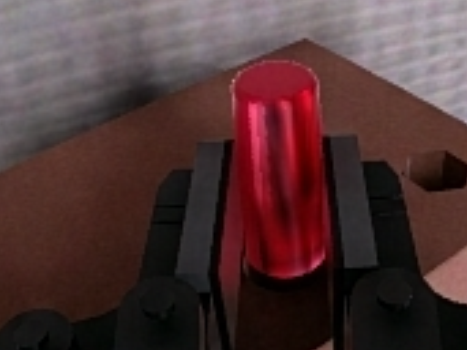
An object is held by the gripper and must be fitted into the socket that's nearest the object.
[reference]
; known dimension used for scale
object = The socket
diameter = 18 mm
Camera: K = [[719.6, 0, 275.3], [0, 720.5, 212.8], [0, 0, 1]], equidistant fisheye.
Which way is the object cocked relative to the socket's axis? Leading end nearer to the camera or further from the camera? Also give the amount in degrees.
0°
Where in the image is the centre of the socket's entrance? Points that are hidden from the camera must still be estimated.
(285, 260)
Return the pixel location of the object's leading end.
(286, 249)
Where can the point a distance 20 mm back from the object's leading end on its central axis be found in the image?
(281, 174)
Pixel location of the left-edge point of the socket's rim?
(242, 263)
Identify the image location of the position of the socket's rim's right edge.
(328, 257)
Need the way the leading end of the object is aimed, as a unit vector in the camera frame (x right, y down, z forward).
[0.06, 0.75, 0.65]
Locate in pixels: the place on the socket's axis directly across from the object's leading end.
(285, 256)
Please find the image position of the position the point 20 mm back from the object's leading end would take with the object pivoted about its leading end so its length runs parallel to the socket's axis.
(280, 173)
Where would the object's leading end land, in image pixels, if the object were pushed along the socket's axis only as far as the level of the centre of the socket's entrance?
(286, 253)
